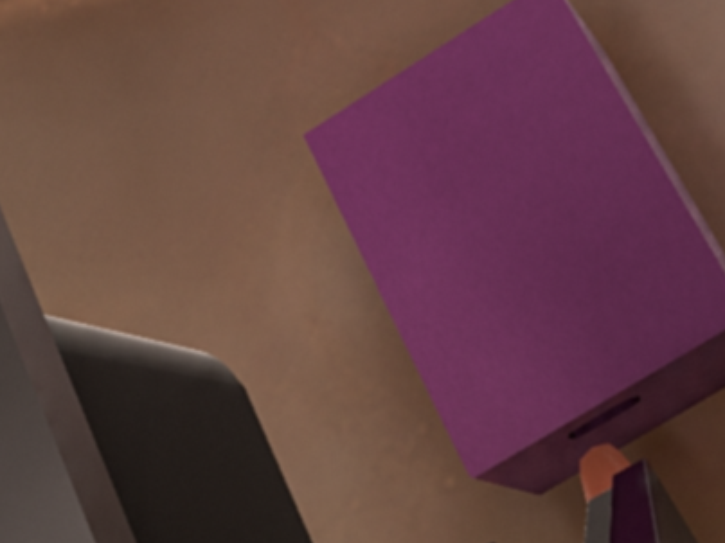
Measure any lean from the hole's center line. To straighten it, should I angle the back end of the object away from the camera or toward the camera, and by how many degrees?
Away from the camera, 10 degrees
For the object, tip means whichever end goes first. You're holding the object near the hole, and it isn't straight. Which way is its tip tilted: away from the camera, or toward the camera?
away
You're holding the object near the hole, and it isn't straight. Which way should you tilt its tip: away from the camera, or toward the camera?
toward
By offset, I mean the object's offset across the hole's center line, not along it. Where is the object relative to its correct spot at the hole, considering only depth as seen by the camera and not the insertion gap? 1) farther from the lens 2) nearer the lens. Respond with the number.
1
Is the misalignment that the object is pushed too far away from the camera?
Yes
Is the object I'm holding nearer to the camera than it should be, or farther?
It's farther than it should be.
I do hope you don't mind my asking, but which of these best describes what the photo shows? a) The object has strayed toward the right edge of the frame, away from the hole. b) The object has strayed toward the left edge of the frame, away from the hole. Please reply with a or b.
b
